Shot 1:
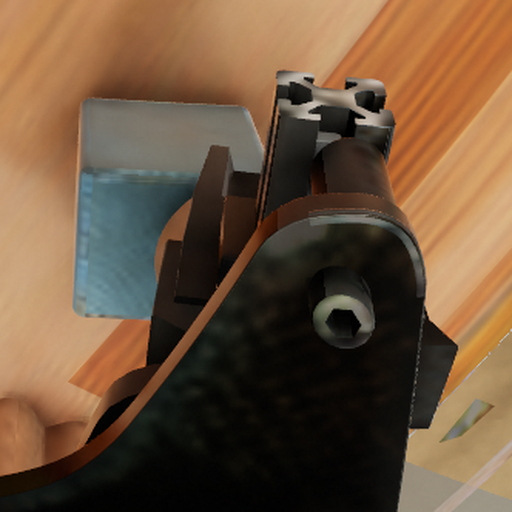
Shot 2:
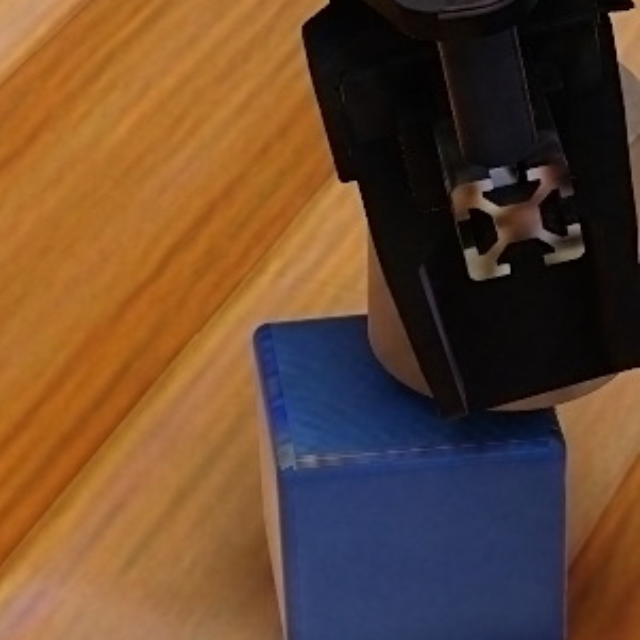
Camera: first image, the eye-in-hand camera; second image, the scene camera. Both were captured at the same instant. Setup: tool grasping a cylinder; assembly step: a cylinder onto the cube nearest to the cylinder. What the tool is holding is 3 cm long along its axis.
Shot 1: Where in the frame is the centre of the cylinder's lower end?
(246, 253)
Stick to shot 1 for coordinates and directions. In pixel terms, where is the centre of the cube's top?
(173, 254)
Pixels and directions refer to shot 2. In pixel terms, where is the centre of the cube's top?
(403, 377)
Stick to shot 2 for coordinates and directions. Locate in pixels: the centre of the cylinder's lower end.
(501, 334)
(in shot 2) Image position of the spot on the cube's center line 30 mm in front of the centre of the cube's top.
(395, 142)
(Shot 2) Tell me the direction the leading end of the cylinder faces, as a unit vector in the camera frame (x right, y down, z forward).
[0.09, 0.82, 0.56]
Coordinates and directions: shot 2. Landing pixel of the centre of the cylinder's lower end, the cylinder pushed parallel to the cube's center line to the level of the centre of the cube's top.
(501, 355)
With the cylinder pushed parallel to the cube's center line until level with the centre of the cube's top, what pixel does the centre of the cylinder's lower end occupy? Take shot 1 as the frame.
(244, 244)
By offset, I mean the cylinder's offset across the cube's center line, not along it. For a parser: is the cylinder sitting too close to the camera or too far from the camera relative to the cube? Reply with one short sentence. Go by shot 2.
It is too far from the camera.
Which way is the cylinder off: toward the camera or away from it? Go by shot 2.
Away from the camera, 4 mm.
